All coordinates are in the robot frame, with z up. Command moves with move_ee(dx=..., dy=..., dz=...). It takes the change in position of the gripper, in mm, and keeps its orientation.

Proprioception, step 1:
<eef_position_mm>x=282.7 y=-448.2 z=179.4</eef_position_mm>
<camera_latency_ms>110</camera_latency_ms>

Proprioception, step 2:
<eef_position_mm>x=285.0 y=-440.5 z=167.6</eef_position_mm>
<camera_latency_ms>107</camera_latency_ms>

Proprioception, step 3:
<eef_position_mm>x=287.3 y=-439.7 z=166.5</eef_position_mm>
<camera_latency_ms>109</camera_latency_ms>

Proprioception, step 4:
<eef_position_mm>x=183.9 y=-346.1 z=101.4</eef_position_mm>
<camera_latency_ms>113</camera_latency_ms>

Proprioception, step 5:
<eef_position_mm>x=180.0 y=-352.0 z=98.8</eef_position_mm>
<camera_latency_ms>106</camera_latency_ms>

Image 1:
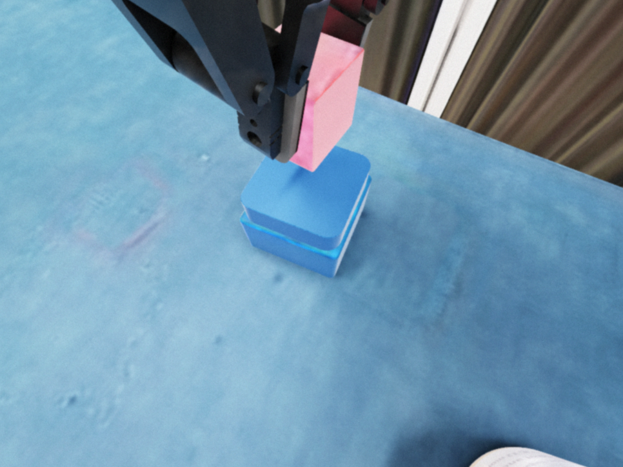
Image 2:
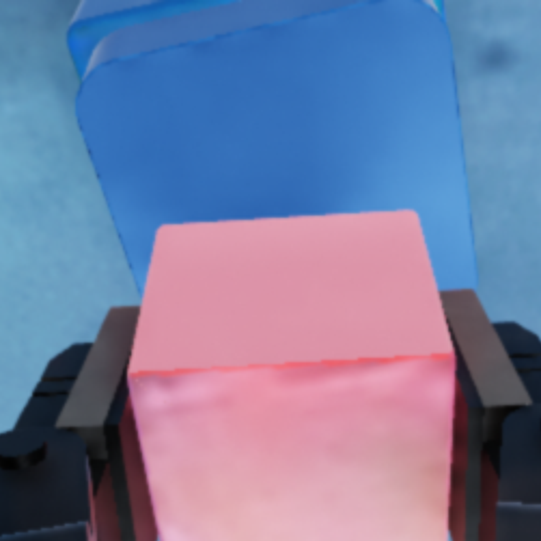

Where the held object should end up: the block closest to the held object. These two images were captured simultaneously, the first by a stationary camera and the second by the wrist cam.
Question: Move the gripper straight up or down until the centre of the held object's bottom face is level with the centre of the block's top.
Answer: move_ee(dx=0.0, dy=0.0, dz=-32.2)
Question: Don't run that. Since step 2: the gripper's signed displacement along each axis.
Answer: x=-105.0 y=88.5 z=-68.8
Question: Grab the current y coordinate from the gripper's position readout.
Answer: -352.0
